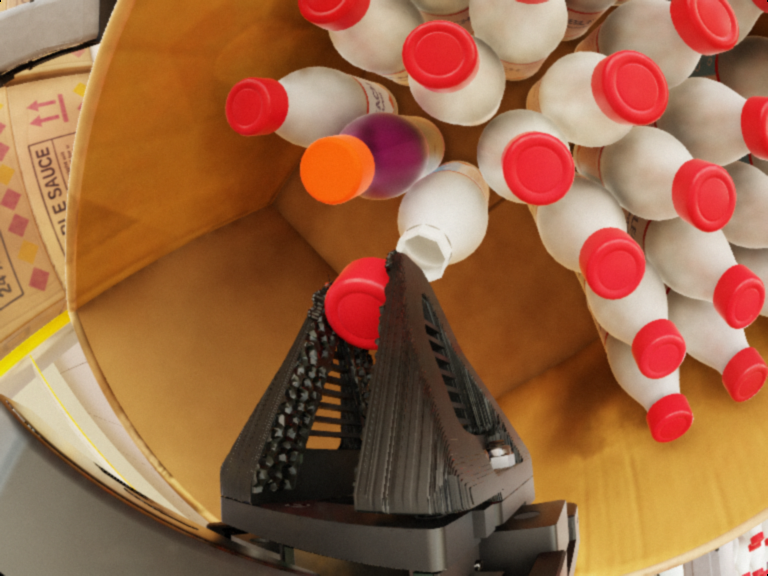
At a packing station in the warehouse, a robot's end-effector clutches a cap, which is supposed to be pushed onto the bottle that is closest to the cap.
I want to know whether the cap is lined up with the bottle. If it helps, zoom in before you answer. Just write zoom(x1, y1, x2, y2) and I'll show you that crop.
zoom(320, 180, 520, 380)
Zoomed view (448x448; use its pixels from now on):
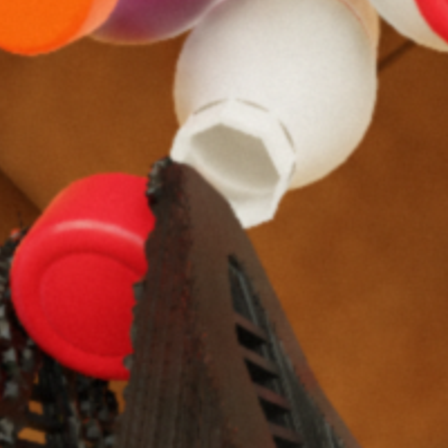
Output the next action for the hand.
Swing the cap's back end 2° toward the top of the picture, pivoting on its leading end. Shift the cap 9.3 mm right and 2.9 mm toward the top of the picture. Then slide it straight on.
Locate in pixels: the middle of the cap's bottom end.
[126, 257]
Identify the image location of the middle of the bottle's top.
[224, 176]
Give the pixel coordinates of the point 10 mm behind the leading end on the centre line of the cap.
[105, 292]
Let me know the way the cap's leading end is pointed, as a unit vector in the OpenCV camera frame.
[0.28, -0.49, 0.83]
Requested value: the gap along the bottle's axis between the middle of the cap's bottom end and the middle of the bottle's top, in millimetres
30.1 mm
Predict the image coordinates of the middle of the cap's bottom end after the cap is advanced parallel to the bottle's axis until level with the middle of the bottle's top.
[177, 184]
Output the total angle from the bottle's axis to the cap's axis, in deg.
3°
